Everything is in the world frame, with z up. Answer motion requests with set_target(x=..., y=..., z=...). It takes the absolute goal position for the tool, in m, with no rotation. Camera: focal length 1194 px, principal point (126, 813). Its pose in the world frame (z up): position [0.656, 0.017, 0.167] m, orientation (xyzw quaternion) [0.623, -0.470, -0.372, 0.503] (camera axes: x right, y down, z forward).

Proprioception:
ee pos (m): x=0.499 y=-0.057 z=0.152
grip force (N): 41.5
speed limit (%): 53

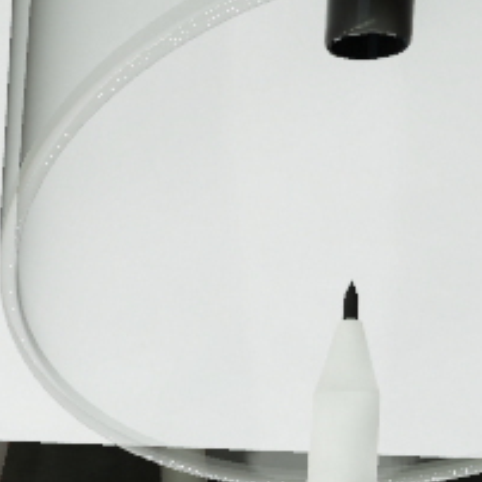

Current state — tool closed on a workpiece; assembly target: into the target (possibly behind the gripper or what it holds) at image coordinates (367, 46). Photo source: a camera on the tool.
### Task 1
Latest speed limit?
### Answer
53%
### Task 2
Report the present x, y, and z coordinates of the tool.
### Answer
x=0.499 y=-0.057 z=0.152
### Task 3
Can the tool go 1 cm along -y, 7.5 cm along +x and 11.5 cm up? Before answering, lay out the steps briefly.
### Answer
Now at x=0.499 y=-0.057 z=0.152
Move by x=0.075 y=-0.010 z=0.115
x: 0.499 + 0.075 = 0.574
y: -0.057 - 0.010 = -0.067
z: 0.152 + 0.115 = 0.267
=> set_target(x=0.574, y=-0.067, z=0.267)
